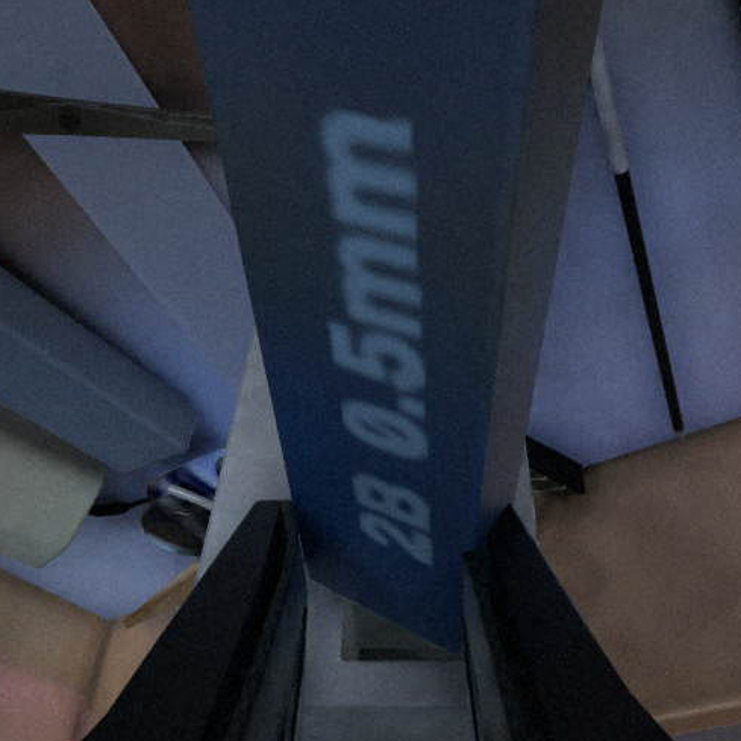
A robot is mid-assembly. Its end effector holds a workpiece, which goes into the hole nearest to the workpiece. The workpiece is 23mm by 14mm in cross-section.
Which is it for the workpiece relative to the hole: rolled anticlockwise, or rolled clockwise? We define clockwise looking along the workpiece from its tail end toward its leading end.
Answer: Clockwise
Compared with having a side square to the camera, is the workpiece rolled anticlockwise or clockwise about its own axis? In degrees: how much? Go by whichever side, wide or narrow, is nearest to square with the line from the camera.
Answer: Clockwise, 29 deg
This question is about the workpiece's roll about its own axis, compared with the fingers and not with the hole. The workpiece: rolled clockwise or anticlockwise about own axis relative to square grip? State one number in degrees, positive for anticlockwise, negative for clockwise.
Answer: -29
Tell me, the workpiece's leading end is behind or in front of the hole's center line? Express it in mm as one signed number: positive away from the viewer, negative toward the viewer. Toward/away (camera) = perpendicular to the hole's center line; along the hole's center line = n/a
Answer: -1.2
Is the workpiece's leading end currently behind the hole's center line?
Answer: No
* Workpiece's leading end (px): (405, 574)
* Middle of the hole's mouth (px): (421, 611)
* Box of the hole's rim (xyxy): [339, 566, 504, 661]
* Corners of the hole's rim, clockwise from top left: (346, 567), (496, 566), (504, 660), (339, 661)
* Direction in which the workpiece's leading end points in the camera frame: [-0.01, 0.71, 0.71]
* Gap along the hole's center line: 14.2 mm
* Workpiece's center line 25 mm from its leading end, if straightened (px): (402, 465)
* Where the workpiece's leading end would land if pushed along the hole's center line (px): (406, 620)
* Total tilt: 1 deg
